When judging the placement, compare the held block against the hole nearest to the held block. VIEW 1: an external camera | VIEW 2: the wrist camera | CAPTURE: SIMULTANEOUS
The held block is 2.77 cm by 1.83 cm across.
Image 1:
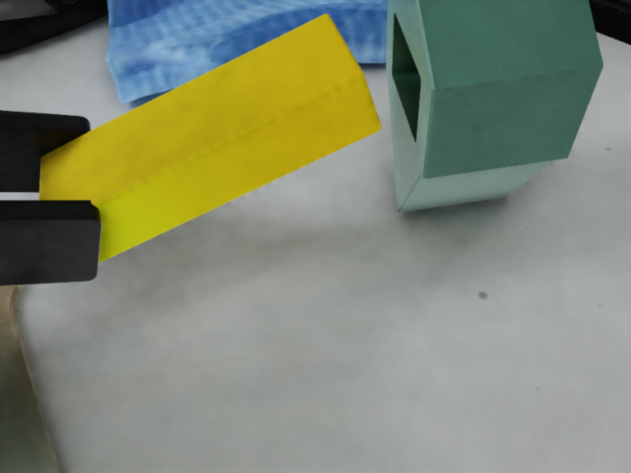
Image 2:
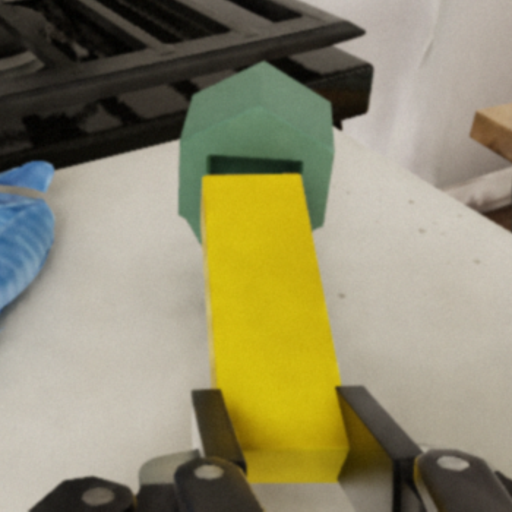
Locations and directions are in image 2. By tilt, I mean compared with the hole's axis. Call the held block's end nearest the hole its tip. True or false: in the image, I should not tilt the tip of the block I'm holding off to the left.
True
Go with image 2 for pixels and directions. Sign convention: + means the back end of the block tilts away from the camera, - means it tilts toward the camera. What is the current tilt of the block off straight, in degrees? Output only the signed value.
+15
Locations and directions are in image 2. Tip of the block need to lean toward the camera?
No
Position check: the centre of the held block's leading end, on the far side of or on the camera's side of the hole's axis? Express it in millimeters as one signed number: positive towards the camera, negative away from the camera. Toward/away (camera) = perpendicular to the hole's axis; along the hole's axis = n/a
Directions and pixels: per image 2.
+3.6
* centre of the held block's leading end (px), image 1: [355, 70]
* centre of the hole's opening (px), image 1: [404, 76]
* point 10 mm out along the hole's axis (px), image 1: [365, 82]
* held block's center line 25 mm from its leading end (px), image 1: [263, 114]
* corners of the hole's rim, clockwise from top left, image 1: [394, 10], [421, 79], [415, 144], [391, 74]
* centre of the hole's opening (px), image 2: [252, 185]
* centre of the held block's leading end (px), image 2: [248, 195]
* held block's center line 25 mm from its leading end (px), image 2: [257, 262]
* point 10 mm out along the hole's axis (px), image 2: [250, 202]
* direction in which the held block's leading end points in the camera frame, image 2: [0.01, -0.76, 0.65]
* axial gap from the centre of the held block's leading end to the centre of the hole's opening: 12.3 mm
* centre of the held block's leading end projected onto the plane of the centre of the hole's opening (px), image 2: [251, 175]
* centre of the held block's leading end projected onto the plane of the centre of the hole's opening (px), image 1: [404, 62]
